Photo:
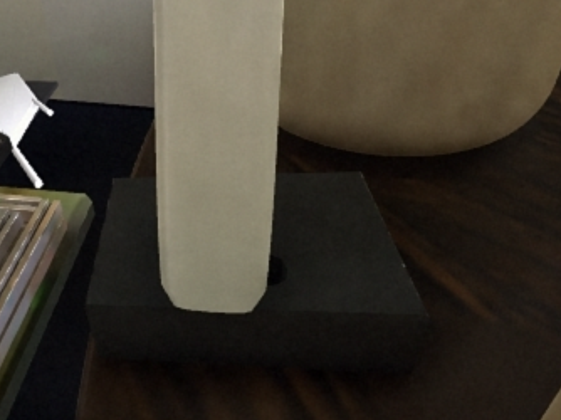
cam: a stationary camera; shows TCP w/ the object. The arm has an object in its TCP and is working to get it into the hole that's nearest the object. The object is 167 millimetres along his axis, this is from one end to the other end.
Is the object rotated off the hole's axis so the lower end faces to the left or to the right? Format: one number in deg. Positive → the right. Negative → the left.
-2.6
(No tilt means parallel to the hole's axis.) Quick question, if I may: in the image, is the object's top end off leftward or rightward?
It is off 2.6° rightward.
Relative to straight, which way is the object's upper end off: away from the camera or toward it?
Its upper end is off toward the camera.
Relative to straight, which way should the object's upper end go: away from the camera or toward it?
Its upper end should go away from the camera.
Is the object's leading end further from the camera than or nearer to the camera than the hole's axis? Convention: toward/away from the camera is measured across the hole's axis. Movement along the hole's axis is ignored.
nearer
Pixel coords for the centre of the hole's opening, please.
(224, 267)
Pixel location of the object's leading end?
(212, 304)
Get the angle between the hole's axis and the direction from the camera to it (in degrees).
40.3°
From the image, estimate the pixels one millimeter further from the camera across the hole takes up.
4.8
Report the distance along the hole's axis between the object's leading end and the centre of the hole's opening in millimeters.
1.4 mm
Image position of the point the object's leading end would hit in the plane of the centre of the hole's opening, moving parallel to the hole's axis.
(212, 310)
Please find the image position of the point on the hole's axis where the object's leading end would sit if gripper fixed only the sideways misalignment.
(224, 261)
